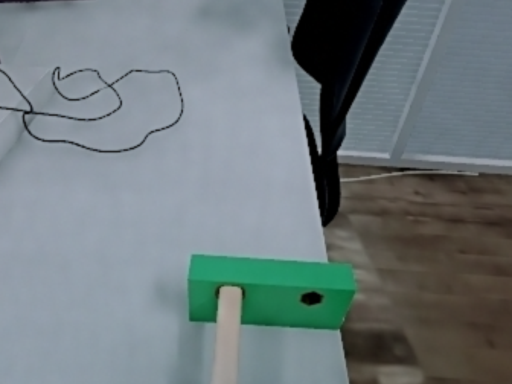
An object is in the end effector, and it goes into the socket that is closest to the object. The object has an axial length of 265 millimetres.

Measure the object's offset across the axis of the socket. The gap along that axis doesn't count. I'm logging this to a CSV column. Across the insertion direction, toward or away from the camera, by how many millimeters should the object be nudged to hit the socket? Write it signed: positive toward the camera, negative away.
-2.4
